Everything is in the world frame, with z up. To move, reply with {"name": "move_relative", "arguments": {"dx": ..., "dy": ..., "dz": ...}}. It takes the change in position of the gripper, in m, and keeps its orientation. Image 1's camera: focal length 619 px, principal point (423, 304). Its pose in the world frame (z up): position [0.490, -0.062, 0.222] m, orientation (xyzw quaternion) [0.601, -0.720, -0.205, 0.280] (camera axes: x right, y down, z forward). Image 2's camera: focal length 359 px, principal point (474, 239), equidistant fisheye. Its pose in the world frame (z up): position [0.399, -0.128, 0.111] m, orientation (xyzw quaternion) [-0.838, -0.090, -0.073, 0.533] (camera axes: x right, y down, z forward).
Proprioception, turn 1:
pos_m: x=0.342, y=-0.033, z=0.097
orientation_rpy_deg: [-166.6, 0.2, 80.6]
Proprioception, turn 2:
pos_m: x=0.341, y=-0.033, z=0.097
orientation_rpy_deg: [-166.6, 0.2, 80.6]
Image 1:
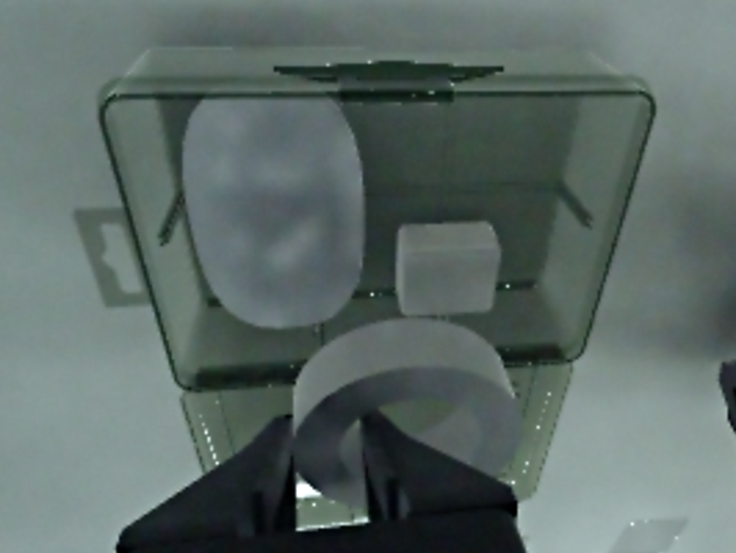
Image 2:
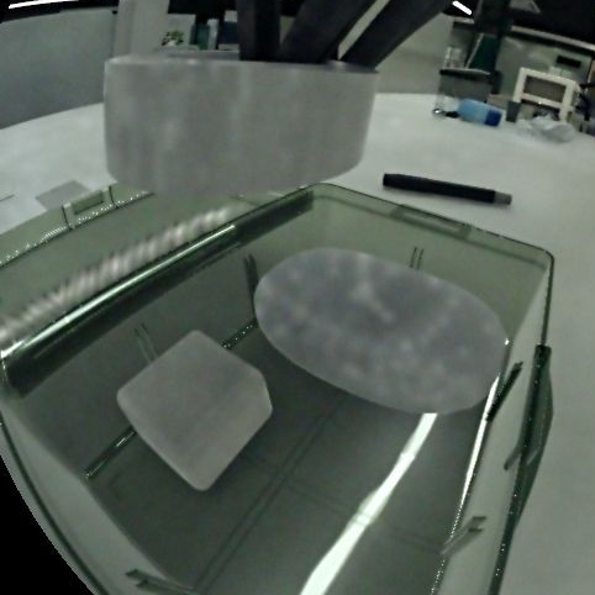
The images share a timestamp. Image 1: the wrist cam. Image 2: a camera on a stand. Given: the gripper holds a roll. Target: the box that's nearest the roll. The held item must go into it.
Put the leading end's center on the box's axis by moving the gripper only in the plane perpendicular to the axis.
{"name": "move_relative", "arguments": {"dx": 0.026, "dy": -0.006, "dz": 0.000}}
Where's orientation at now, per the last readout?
[-166.6, 0.2, 80.6]
